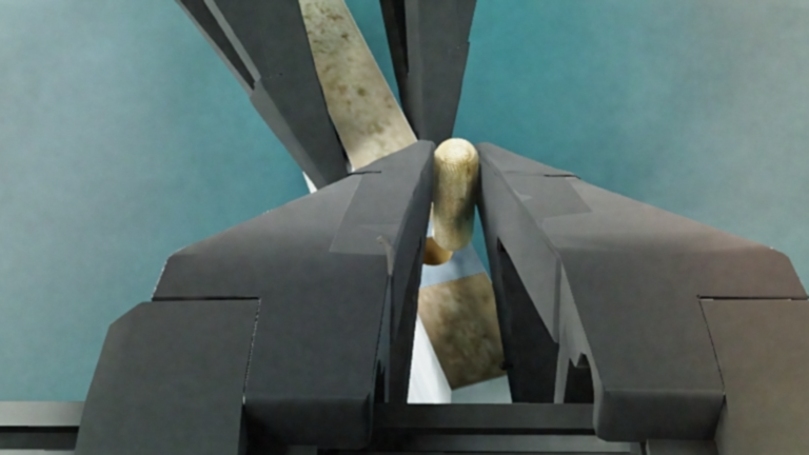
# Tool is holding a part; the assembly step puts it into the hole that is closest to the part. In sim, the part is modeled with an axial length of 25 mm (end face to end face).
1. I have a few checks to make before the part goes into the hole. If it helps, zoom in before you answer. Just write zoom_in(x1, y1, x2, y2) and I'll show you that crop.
zoom_in(370, 80, 590, 300)
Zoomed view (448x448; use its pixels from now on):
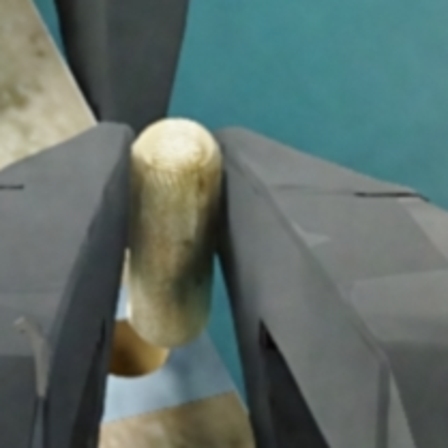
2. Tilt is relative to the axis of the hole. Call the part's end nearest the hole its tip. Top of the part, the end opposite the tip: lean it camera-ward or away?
Away
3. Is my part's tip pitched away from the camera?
Yes.
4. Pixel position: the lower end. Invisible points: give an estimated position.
(168, 322)
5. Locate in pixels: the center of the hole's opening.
(128, 348)
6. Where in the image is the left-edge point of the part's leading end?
(127, 320)
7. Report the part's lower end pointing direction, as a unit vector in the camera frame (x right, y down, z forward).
[0.01, 0.62, 0.78]
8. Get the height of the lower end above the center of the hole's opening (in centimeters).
0.38 cm
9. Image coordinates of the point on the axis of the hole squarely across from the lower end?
(128, 320)
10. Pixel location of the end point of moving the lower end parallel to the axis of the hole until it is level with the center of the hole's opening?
(167, 349)
